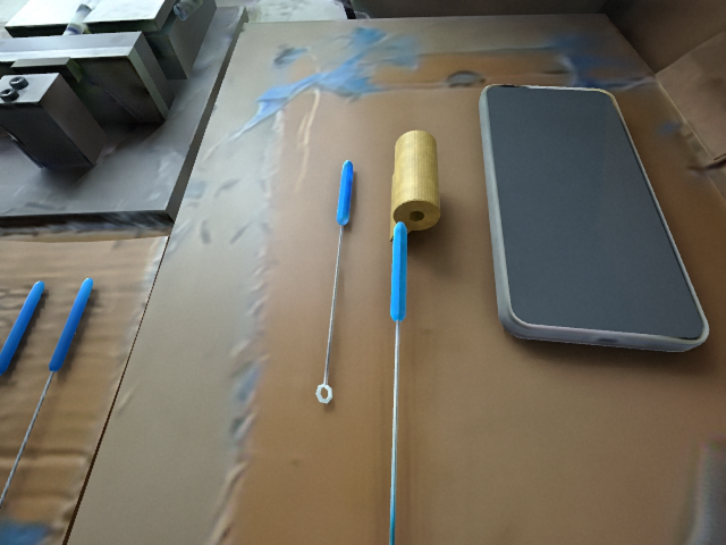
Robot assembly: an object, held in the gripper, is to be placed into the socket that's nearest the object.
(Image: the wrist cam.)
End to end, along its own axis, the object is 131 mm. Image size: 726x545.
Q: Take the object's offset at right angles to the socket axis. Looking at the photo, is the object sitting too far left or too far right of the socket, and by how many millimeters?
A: Too far left, 7 mm
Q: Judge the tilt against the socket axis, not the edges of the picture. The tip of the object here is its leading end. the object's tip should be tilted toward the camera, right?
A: no
